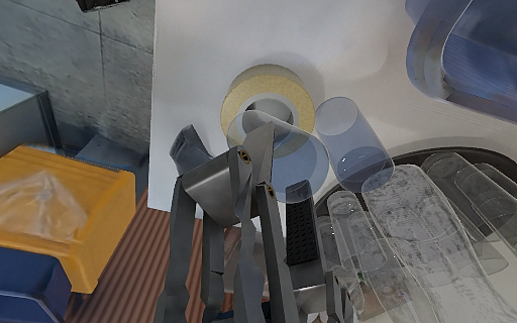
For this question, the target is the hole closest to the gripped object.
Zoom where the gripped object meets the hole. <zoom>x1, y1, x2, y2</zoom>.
<zoom>120, 40, 370, 290</zoom>
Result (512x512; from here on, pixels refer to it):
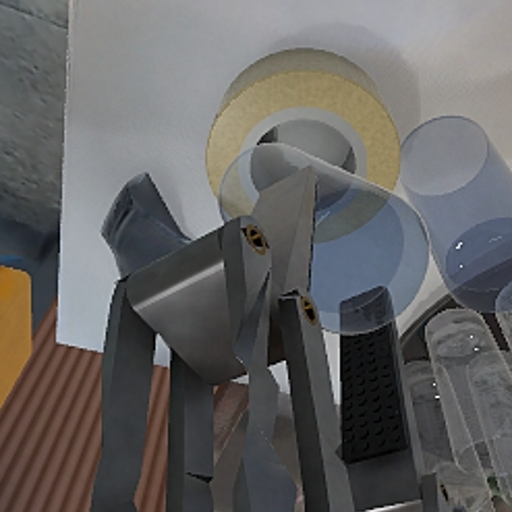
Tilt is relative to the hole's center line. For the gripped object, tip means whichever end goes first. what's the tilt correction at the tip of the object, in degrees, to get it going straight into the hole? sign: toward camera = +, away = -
+21°
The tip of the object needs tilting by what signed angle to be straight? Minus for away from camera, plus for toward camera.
+21°
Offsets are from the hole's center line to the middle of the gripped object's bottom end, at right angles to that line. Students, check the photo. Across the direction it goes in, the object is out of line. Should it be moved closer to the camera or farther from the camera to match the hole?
Closer
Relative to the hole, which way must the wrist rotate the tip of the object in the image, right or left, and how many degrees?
Right, 18 degrees
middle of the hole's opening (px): (302, 169)
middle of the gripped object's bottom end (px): (270, 197)
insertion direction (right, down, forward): [0.02, -0.63, 0.77]
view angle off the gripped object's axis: 19°
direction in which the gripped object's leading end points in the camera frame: [-0.29, -0.31, 0.91]
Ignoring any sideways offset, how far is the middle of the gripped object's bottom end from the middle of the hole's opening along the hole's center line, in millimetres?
Unclear from this far: roughly 0 to 28 mm. A closer look would help.
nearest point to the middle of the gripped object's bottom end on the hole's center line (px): (302, 185)
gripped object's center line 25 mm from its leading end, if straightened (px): (268, 222)
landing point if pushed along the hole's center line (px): (272, 181)
